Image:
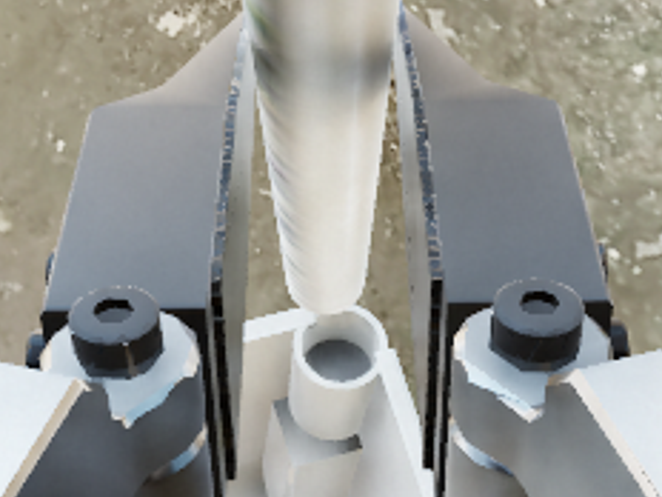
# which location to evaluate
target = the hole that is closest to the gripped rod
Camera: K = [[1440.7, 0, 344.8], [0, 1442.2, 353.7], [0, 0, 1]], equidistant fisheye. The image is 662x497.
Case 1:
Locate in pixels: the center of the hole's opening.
(340, 345)
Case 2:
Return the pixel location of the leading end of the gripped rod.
(325, 276)
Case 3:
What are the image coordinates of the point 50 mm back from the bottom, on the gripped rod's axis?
(324, 211)
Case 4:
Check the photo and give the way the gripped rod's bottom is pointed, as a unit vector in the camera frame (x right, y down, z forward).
[-0.01, 0.14, 0.99]
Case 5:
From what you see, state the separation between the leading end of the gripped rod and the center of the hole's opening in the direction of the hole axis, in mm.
21 mm
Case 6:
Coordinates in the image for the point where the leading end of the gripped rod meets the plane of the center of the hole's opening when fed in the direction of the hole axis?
(320, 322)
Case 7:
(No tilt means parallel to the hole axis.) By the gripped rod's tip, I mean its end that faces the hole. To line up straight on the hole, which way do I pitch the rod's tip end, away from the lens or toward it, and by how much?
Toward the lens, 14°
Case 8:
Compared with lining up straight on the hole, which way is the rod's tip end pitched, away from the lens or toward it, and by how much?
Away from the lens, 14°
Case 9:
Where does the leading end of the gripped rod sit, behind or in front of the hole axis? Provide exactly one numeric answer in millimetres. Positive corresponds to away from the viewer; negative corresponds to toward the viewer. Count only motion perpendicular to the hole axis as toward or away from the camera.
4
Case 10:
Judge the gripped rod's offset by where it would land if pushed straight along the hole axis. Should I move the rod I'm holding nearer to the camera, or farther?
I should move it nearer.
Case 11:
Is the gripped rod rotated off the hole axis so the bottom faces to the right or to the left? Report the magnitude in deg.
right, 1°
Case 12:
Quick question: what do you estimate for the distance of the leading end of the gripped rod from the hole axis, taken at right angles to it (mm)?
6 mm
